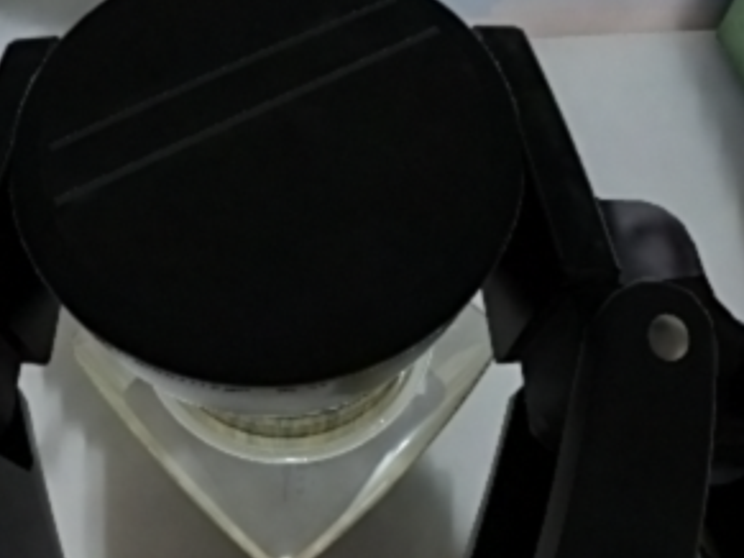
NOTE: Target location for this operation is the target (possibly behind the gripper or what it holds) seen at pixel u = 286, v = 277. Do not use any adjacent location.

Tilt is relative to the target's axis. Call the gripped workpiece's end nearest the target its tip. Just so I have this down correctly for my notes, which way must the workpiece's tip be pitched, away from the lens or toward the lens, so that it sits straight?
Toward

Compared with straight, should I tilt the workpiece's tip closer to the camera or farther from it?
Closer to the camera.

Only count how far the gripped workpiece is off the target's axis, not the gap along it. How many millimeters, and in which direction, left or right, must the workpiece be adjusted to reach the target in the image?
2.3 mm, right

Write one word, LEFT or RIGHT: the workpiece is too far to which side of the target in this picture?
LEFT

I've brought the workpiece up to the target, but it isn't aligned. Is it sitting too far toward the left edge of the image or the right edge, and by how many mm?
The left edge, 2.3 mm
